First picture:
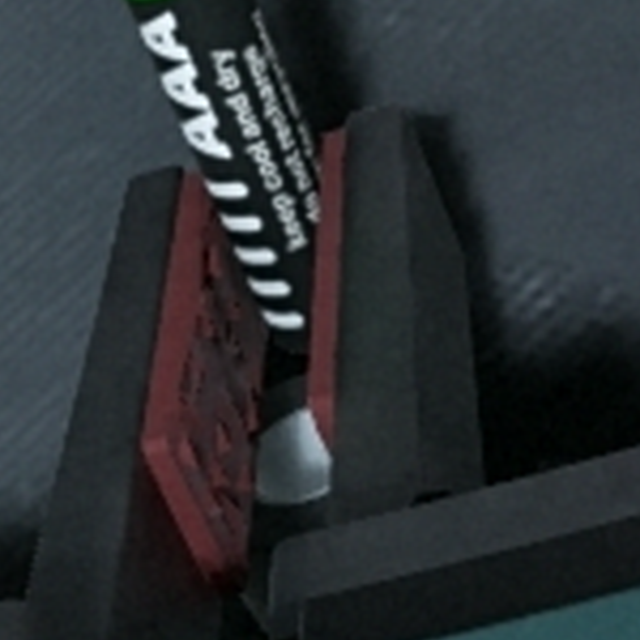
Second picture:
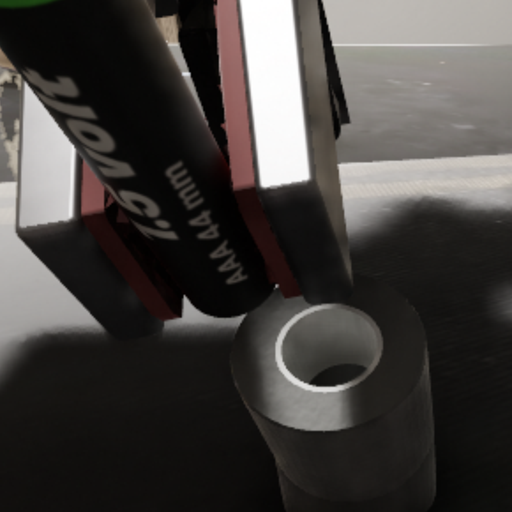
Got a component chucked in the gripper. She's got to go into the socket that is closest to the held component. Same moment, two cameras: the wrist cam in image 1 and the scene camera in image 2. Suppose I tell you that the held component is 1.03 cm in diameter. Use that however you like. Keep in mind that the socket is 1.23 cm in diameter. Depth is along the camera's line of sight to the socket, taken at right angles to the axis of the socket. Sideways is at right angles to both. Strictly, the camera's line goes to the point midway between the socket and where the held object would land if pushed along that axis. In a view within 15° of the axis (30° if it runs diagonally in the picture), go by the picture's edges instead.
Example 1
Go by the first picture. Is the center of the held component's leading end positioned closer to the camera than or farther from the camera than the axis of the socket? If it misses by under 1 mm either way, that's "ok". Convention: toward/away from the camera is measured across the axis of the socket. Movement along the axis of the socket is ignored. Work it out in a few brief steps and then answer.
The first picture: leading end at [327, 322], socket at [307, 452]
The second picture: leading end at [233, 281], socket at [329, 346]
Let g be the gap along the axis, d the offset away from the first picture's camera, and s the offset to the right in the first picture
s ≈ 7.5 mm
In the first picture it looks 9.4 mm out along the axis: 0.81 g + 0.59 d - 0.01 s = 9.4
In the second picture it looks 9.7 mm out along the axis: 0.57 g - 0.8 d - 0.17 s = 9.7
Solving: g = 14.3 mm, d = -3.5 mm
So: closer
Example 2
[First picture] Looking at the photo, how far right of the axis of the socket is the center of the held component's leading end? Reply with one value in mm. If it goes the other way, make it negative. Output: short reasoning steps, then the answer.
Leading end at [327, 322], socket at [307, 452]
Gap along the axis ≈ 14.3 mm
Pushed straight in, it lands at [388, 432]
Its miss has a component of 79.6 px right
Scale that way ≈ 10.64 px/mm
Offset = 79.6 / 10.64 = 7.5 mm
So: 7.5
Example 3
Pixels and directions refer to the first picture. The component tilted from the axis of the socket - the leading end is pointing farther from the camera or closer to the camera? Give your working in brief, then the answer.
If it were straight, the component would be seen about 56° from end-on
It's seen about 59° from end-on
Its back end leans 59 - 56 = 3° farther from the camera, so its leading end points closer to the camera
So: closer
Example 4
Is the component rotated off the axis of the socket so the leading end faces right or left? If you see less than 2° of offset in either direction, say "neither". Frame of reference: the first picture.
left
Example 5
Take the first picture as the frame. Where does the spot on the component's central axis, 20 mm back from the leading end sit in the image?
[249, 140]
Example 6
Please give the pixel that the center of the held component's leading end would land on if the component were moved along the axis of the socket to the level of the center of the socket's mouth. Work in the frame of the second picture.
[264, 351]
